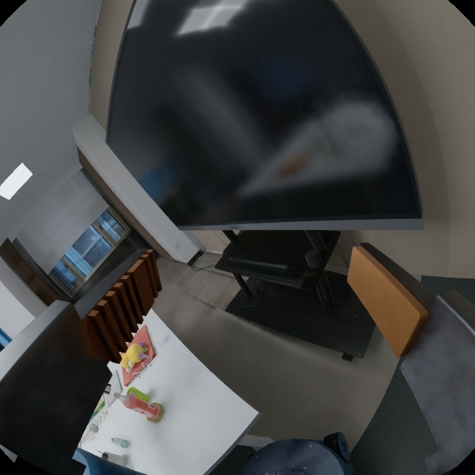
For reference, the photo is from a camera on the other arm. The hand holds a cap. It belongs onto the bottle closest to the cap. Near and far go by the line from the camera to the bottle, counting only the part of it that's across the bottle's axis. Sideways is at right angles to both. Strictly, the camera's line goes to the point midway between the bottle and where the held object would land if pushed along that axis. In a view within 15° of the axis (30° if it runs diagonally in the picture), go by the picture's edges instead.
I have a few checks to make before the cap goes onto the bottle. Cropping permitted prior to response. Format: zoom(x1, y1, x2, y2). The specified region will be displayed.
zoom(70, 350, 170, 450)
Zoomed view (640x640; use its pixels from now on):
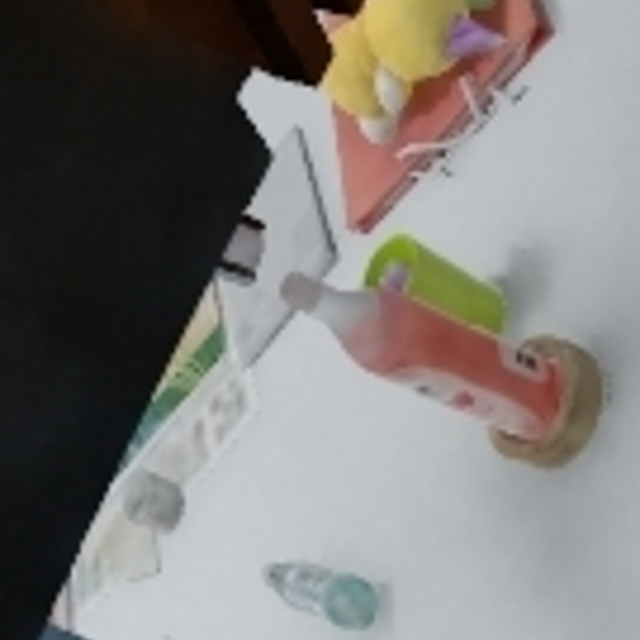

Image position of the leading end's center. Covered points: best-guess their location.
(253, 254)

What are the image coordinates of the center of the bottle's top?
(288, 285)

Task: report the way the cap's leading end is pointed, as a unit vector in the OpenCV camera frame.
[0.62, 0.65, 0.44]

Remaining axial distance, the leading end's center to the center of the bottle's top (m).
Unclear at this size: about 0.0000 to 0.0990 m. A closer look would help.

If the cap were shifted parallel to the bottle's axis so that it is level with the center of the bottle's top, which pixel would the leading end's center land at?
(294, 275)

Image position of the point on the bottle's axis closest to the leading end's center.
(248, 263)

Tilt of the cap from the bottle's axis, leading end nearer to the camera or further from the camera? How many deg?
2° nearer

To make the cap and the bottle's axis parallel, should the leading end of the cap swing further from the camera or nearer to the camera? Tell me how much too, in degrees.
2° further

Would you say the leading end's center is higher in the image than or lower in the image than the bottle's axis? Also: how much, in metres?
Can't tell exactly from this view: somewhere between 0.0180 m higher and 0.0040 m higher. A closer look or another angle would help.
